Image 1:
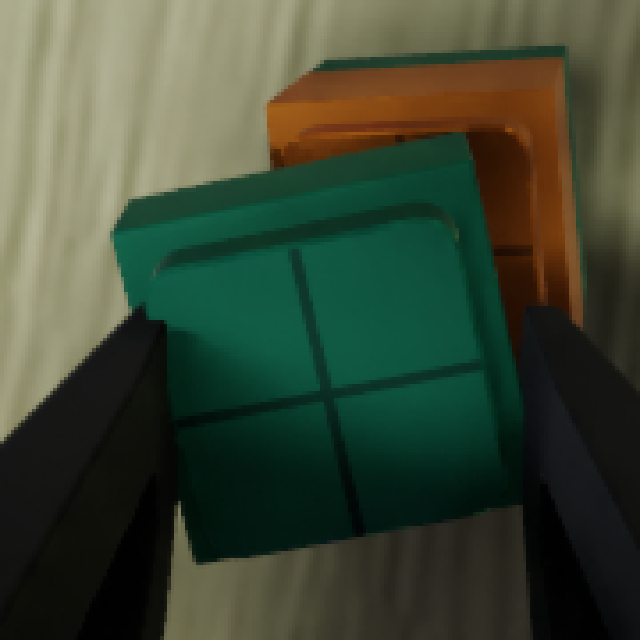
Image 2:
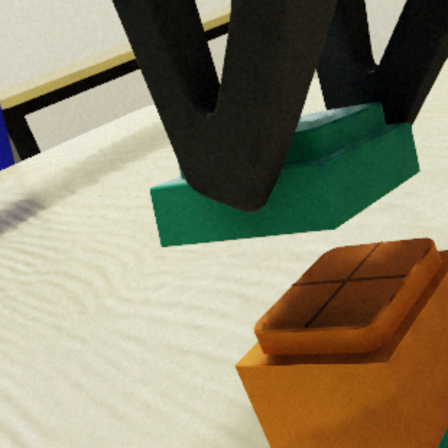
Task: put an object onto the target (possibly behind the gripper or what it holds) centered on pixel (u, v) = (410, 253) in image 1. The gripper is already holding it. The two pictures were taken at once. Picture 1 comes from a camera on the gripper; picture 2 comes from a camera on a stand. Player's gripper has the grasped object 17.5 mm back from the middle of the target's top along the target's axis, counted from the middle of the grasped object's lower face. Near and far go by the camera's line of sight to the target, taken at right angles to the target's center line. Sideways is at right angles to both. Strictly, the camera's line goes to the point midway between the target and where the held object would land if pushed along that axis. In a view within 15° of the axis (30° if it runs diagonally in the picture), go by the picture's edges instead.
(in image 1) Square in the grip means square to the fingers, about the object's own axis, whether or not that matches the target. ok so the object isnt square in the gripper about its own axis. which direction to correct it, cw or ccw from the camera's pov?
cw
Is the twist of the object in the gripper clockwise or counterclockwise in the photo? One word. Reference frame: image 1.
counterclockwise
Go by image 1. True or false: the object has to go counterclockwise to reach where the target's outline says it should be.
False.
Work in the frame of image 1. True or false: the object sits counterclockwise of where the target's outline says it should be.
True.
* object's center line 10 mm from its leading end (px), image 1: (329, 371)
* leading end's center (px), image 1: (331, 325)
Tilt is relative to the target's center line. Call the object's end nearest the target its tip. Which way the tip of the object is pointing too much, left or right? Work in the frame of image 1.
It points too much to the left.
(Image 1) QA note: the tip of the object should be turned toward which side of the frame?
Right
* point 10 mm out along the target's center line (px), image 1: (393, 286)
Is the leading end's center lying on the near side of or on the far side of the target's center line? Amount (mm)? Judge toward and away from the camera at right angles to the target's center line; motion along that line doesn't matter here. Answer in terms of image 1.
3.4 mm to the far side
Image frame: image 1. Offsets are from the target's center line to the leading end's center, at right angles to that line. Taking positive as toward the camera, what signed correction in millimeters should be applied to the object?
+3.4 mm
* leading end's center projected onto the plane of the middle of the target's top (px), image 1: (368, 264)
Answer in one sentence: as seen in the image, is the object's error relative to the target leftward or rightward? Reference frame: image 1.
Its error is leftward.
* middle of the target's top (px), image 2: (346, 280)
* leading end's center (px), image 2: (301, 206)
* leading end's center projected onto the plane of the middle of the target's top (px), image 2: (337, 296)
